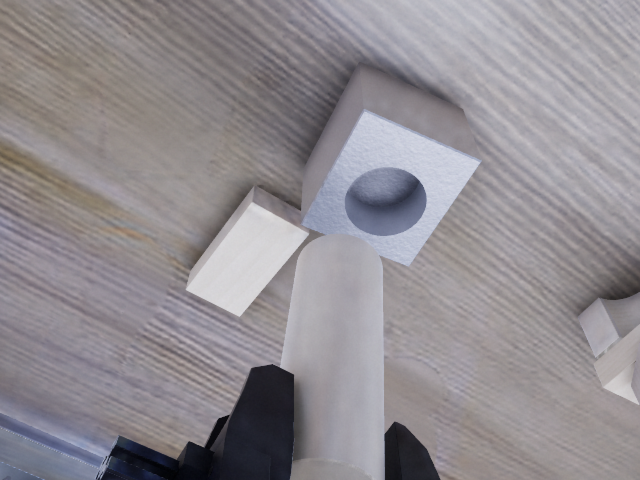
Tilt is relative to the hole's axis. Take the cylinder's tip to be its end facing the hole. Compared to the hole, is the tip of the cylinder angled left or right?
Right.
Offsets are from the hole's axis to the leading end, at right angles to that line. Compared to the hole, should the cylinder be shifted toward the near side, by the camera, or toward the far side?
Toward the near side, 6 mm.
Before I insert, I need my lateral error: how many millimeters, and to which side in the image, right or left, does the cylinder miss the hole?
18 mm, left
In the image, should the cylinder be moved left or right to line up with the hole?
Right
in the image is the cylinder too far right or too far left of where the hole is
too far left
